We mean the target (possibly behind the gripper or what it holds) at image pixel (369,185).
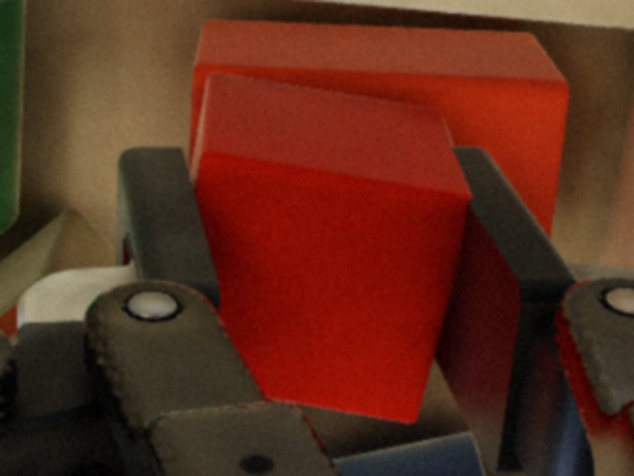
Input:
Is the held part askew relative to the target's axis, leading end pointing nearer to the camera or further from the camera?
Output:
Nearer

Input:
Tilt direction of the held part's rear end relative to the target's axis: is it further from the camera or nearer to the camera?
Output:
Further

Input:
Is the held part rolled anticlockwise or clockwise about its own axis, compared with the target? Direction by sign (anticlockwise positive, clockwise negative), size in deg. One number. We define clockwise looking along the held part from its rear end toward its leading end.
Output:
-7
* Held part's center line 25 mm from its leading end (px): (310, 278)
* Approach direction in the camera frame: [0.14, -0.32, 0.94]
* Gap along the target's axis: 1.6 mm
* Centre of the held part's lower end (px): (303, 192)

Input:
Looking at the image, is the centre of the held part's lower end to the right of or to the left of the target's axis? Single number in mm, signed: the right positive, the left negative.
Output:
-8.6

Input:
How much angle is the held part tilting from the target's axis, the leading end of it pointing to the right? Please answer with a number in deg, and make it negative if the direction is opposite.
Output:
-1
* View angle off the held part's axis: 23°

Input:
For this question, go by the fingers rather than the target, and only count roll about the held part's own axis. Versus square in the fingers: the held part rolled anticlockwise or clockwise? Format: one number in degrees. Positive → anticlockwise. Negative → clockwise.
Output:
-7
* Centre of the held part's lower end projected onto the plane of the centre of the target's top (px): (302, 188)
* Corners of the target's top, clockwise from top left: (191, 67), (572, 85), (544, 301), (182, 277)
